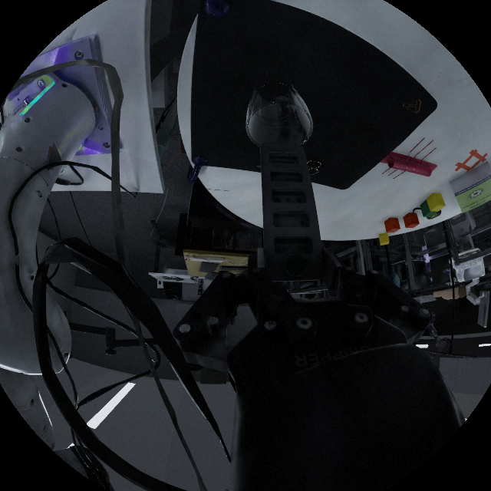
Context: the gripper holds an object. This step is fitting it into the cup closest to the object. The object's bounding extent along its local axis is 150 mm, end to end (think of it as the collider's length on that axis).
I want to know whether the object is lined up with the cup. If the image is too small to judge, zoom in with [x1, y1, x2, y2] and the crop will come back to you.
[170, 30, 440, 300]
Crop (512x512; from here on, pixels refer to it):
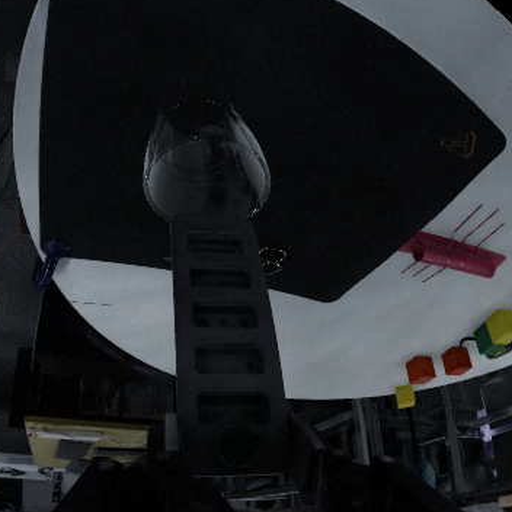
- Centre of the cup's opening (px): (207, 187)
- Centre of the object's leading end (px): (210, 216)
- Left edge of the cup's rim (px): (149, 196)
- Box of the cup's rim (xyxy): [148, 140, 265, 227]
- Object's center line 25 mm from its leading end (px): (215, 245)
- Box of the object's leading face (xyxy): [174, 212, 246, 221]
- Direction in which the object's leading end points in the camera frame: [0.01, -0.95, 0.31]
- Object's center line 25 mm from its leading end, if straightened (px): (215, 246)
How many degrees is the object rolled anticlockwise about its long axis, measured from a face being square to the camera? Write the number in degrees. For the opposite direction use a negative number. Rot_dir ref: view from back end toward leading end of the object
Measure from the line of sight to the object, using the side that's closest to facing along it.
-14
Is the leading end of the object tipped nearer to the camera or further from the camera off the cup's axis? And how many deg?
1° further
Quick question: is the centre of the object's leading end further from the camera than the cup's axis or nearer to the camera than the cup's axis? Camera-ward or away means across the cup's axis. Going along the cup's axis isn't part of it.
Further
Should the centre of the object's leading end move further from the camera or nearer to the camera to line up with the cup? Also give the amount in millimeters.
9 mm nearer
